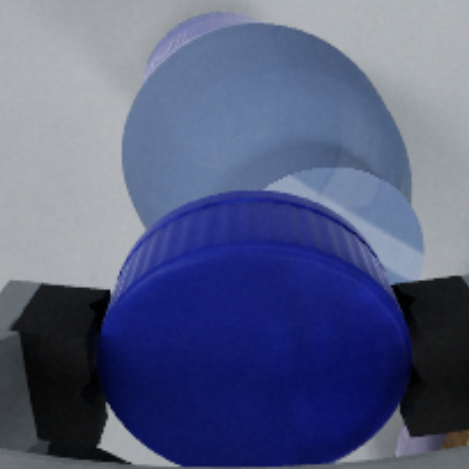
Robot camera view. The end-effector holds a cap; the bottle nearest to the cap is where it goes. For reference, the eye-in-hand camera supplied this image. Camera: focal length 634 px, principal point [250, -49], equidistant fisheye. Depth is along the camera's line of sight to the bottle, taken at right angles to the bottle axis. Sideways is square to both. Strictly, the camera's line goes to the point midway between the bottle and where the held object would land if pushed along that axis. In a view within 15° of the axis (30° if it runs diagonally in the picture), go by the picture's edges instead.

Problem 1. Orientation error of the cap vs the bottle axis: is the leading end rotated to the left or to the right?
right
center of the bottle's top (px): [326, 265]
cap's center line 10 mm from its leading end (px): [253, 347]
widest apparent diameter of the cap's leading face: 271 px
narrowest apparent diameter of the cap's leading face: 223 px
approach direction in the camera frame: [-0.14, 0.07, 0.99]
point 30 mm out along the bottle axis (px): [388, 356]
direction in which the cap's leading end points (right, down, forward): [-0.01, 0.04, 1.00]
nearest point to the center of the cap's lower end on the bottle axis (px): [341, 287]
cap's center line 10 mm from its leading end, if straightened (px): [262, 345]
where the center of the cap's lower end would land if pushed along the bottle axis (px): [244, 287]
